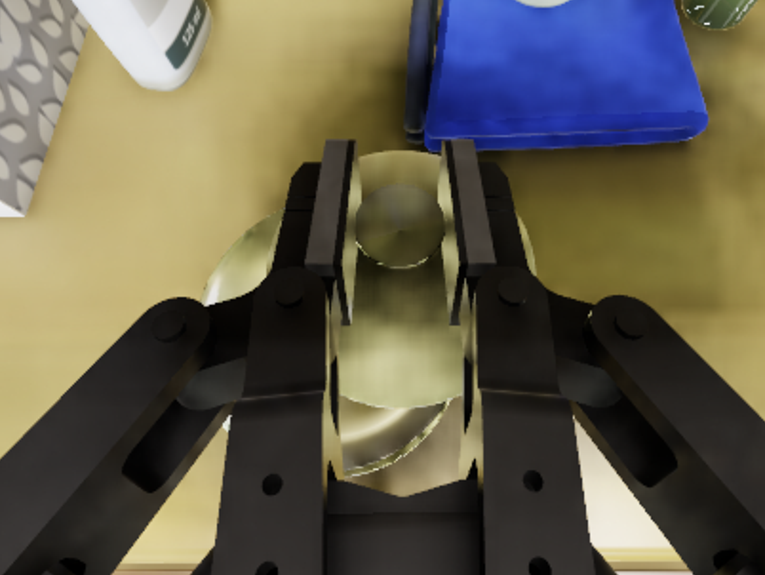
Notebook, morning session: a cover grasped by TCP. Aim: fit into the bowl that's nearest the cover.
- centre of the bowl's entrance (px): [328, 319]
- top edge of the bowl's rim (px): [335, 204]
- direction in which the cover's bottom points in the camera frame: [0.00, 0.41, 0.91]
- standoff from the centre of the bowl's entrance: 29.4 mm
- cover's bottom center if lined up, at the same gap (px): [312, 295]
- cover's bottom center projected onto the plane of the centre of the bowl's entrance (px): [403, 294]

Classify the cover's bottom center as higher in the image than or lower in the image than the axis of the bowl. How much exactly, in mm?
higher, 8.3 mm

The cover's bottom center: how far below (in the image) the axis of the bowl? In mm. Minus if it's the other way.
-8.3
